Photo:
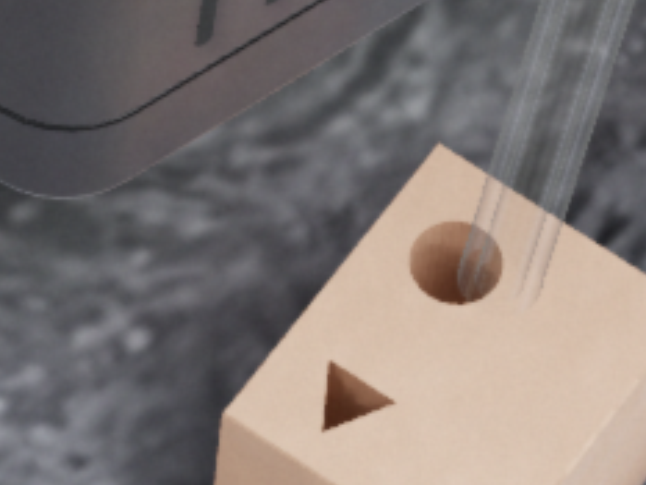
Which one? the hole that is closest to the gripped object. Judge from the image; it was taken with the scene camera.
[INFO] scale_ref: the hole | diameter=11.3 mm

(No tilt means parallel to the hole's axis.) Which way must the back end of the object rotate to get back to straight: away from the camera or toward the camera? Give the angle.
Toward the camera, 6.3°
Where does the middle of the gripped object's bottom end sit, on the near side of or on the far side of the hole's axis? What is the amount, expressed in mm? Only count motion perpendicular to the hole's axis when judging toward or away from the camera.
3.1 mm to the near side
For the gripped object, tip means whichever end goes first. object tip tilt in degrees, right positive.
-4.4
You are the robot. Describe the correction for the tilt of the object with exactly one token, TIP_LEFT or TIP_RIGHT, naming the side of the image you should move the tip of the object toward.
TIP_RIGHT
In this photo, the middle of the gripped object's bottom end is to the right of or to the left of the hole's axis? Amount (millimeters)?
5.5 mm right
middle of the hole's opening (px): (456,262)
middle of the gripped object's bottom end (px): (499,281)
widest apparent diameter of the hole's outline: 94 px
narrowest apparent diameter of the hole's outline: 83 px
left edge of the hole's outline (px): (409,254)
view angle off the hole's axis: 28.1°
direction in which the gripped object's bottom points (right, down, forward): [-0.15, 0.54, 0.83]
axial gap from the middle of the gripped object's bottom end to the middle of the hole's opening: 2.9 mm
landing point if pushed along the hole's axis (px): (497,292)
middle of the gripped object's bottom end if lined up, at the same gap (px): (457,251)
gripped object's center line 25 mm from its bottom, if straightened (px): (516,182)
